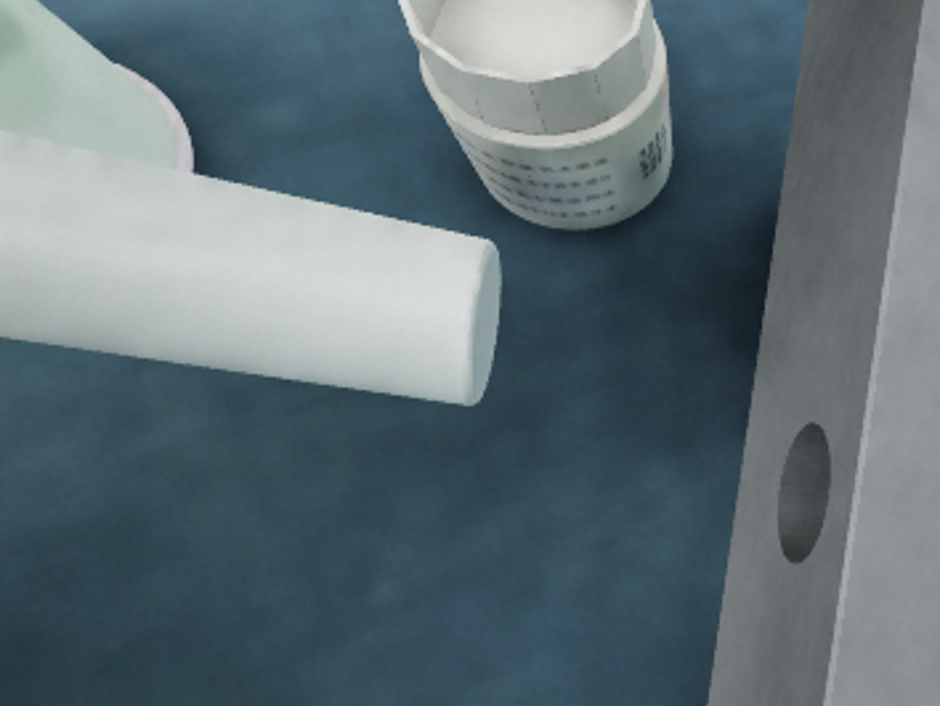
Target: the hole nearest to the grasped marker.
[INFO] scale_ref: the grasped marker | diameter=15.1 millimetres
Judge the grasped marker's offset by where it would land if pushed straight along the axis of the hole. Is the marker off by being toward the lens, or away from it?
Toward the lens, 3.7 mm.
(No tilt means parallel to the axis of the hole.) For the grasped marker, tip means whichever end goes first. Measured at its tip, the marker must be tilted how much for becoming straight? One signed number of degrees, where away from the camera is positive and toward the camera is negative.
+3°
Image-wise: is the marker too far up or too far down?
Too far up
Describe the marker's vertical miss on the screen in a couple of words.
Too far up
